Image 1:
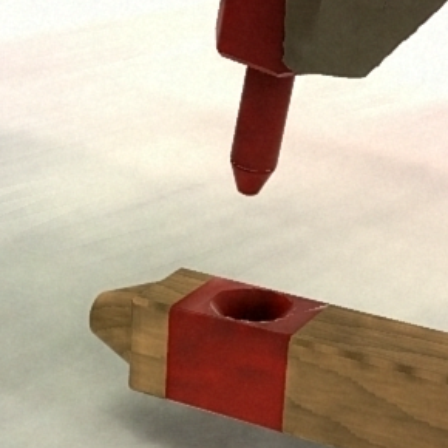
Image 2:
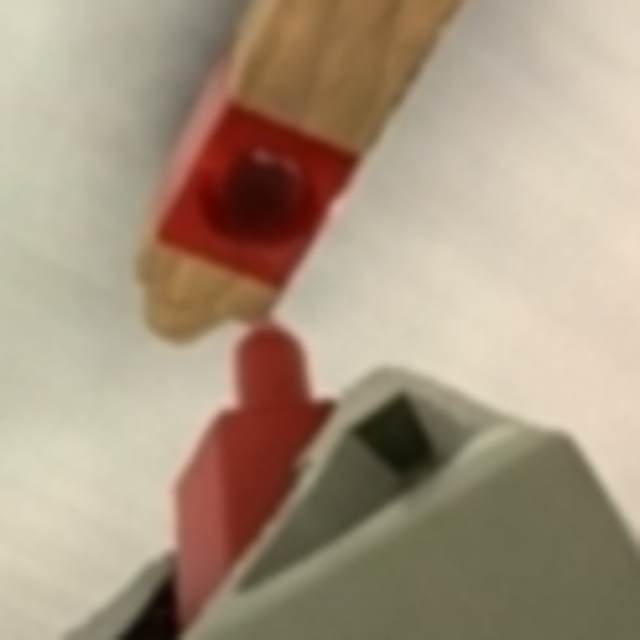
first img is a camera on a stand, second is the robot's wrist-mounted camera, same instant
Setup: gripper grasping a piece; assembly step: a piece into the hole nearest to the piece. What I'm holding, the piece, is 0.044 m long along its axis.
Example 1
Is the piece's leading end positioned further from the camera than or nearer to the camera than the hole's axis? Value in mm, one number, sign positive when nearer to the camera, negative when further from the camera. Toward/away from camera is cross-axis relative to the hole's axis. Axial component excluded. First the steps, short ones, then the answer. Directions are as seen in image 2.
Image 2: leading end at (265, 330), hole at (257, 200)
Image 1: leading end at (247, 192), hole at (251, 304)
Let g be the gap along the axis, d the offset away from image 2's camera, and s the offset to the right in image 2
s ≈ 2.2 mm
In image 2 it looks 12.3 mm out along the axis: 0.59 g + 0.81 d - 0.01 s = 12.3
In image 1 it looks 16.5 mm out along the axis: 0.92 g + 0.03 d - 0.39 s = 16.5
Solving: g = 18.8 mm, d = 1.5 mm
Answer: -1.5
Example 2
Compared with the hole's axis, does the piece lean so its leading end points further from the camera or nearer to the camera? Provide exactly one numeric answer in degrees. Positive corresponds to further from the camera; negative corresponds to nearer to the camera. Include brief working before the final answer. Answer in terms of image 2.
If it were straight, the piece would be seen about 41° from end-on
It's seen about 34° from end-on
Its back end leans 41 - 34 = 7° nearer to the camera, so its leading end points further from the camera
Answer: 7
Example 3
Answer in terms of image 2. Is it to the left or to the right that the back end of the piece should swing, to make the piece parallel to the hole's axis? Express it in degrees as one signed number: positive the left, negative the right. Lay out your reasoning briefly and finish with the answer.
Leading end at (265, 330)
20 mm back along its center line: (282, 462)
If it were straight, that would be at (251, 482)
The difference has a component of 28.3 px to the right
At about 11.58 px/mm, that's 28.3 / 11.58 = 2.4 mm
Its back end leans asin(2.4 / 20) = 7° that way, so its leading end points to the left
Answer: 7
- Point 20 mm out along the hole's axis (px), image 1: (260, 180)
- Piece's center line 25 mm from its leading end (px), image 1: (278, 33)
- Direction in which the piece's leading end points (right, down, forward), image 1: [-0.17, 0.86, 0.48]
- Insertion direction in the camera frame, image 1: [-0.06, 0.93, 0.36]
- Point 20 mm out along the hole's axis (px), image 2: (243, 324)
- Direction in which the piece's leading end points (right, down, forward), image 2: [-0.11, -0.56, 0.82]
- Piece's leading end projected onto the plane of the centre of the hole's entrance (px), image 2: (276, 214)
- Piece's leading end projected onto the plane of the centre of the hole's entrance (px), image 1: (239, 309)
